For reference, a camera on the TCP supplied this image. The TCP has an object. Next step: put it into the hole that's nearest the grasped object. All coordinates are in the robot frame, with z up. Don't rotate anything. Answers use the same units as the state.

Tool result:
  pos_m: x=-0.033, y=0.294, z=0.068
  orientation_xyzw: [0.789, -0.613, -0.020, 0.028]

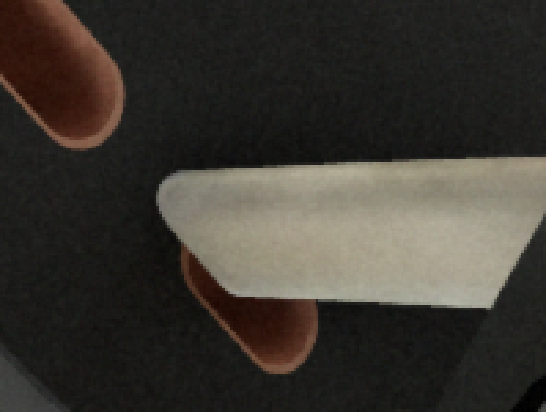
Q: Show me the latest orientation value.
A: [0.789, -0.613, -0.020, 0.028]
